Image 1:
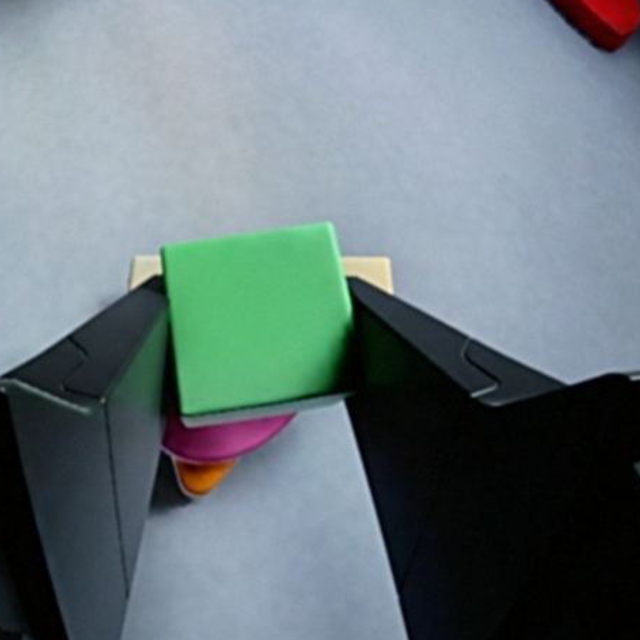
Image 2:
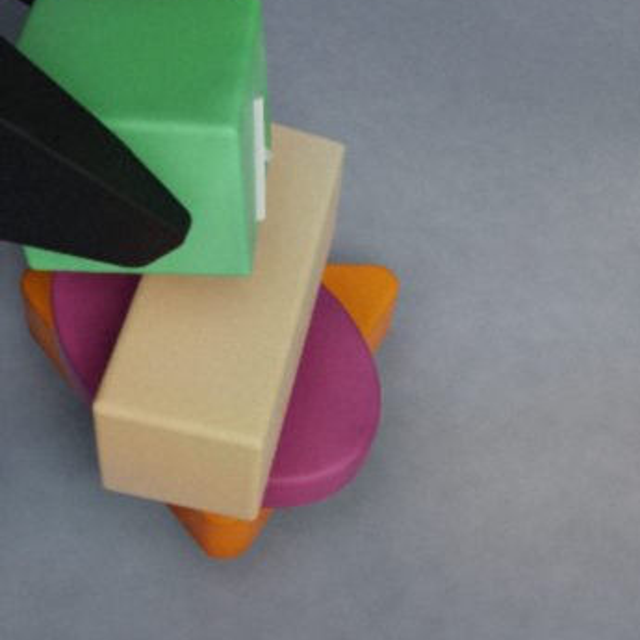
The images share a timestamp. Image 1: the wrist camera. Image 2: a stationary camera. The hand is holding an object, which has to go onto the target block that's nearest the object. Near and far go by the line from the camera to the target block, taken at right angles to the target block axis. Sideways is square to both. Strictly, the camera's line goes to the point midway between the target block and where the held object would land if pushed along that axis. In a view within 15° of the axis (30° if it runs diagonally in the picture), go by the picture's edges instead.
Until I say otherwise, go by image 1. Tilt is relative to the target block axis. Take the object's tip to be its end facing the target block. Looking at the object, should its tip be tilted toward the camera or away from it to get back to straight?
toward

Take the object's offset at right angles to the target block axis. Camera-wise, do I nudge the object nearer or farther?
farther

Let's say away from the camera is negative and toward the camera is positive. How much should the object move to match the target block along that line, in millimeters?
-11.7 mm

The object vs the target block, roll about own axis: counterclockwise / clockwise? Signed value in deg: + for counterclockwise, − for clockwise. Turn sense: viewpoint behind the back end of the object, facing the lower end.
6.8

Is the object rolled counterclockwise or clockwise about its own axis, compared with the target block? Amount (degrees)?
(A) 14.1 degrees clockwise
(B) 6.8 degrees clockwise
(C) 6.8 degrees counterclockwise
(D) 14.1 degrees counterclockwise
C

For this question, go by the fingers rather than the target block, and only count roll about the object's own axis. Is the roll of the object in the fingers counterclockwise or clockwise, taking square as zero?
Counterclockwise

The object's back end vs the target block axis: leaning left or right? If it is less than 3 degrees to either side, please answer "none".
none

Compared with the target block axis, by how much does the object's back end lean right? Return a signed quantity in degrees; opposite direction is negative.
-0.4
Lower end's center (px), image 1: [250, 347]
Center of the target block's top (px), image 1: [263, 302]
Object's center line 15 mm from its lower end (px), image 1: [255, 330]
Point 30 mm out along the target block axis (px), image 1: [286, 232]
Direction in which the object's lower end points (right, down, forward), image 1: [0.04, 0.33, 0.94]
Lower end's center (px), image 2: [159, 200]
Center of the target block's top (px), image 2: [232, 254]
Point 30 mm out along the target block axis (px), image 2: [240, 99]
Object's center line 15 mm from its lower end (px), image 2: [145, 117]
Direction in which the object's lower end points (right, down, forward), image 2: [-0.15, 0.67, 0.73]
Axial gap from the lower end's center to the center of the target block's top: 3.7 mm
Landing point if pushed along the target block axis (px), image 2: [160, 218]
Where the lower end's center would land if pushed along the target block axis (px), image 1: [248, 353]

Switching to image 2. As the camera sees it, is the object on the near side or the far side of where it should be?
the far side

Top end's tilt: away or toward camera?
away

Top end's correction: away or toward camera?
toward
